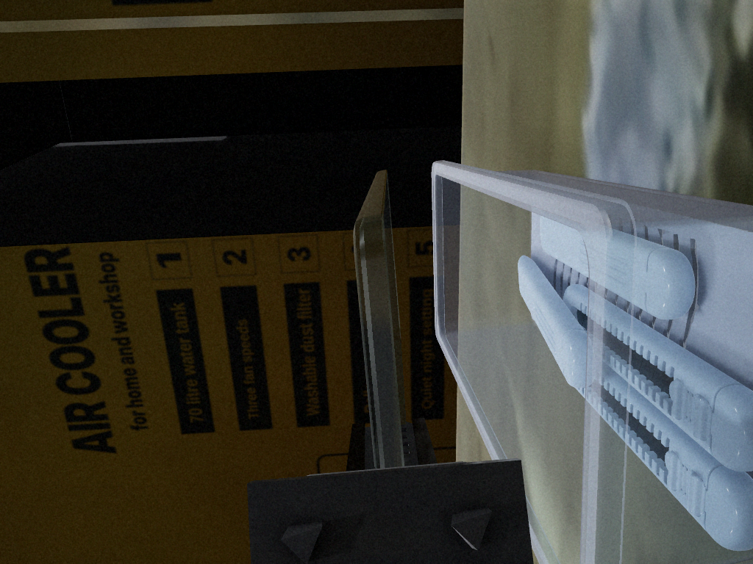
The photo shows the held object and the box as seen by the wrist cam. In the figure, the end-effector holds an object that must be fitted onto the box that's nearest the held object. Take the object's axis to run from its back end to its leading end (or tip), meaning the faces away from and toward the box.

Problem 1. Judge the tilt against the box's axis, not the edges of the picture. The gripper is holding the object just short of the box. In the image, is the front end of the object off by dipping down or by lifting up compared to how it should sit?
up
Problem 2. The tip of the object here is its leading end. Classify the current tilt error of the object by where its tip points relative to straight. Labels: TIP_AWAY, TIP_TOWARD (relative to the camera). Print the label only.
TIP_TOWARD
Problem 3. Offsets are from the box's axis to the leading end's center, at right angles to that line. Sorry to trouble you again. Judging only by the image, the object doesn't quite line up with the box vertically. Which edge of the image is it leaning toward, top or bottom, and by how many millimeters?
Top, 0.8 mm
